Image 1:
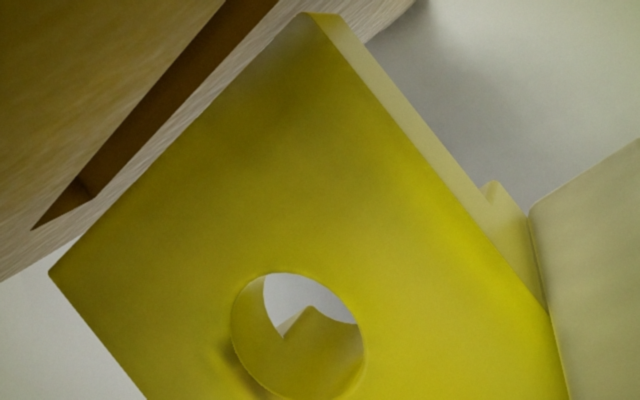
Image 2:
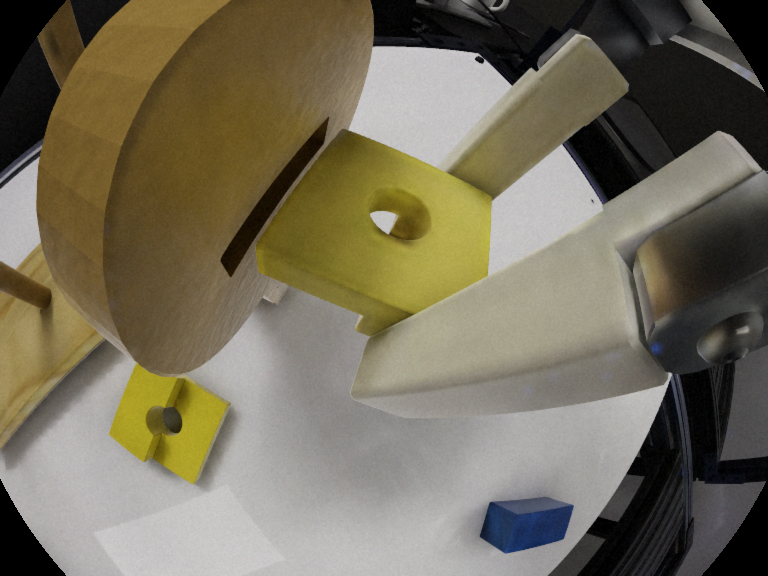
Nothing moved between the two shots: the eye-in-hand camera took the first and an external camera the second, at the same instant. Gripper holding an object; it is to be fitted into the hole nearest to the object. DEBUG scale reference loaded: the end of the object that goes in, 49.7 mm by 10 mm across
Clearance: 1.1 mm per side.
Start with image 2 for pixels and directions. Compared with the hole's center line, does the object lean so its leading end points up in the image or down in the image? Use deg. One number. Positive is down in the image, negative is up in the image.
4

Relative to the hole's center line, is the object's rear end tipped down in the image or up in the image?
up

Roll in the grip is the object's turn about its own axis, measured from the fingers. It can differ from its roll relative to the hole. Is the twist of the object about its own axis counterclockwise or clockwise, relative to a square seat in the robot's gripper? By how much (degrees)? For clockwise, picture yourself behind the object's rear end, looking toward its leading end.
0 degrees

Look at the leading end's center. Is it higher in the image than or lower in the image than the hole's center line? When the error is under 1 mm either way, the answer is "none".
higher

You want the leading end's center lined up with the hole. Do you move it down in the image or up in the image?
down

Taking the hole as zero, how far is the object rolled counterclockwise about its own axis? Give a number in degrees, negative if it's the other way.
-9

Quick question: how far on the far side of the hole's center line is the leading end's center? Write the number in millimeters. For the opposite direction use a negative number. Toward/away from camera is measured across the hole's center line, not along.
-0.3

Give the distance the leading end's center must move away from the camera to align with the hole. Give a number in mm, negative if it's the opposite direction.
0.3

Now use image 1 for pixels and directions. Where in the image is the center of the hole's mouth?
(146, 121)

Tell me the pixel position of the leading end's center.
(176, 155)

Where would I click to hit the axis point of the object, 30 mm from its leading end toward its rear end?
(332, 350)

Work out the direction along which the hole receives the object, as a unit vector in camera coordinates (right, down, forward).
[-0.60, -0.80, -0.06]

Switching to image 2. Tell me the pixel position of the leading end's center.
(303, 186)

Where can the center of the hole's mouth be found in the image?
(280, 187)

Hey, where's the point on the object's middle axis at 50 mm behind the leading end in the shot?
(477, 262)

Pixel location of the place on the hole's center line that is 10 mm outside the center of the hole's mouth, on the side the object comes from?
(313, 202)

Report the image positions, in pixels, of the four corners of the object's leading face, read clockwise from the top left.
(342, 127), (336, 151), (256, 272), (253, 247)

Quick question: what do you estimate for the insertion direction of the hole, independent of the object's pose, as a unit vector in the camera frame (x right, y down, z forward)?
[-0.89, -0.44, -0.14]

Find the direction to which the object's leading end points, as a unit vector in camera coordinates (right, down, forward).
[-0.92, -0.38, -0.13]

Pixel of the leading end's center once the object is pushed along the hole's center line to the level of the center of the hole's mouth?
(284, 177)

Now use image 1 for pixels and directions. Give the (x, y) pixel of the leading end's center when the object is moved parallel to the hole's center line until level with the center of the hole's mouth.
(145, 115)

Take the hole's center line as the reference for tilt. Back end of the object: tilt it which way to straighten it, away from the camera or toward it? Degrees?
Away from the camera, 4°

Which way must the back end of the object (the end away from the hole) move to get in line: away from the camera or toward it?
Away from the camera

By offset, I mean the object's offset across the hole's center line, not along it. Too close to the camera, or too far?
Too close.

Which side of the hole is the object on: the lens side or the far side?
the lens side
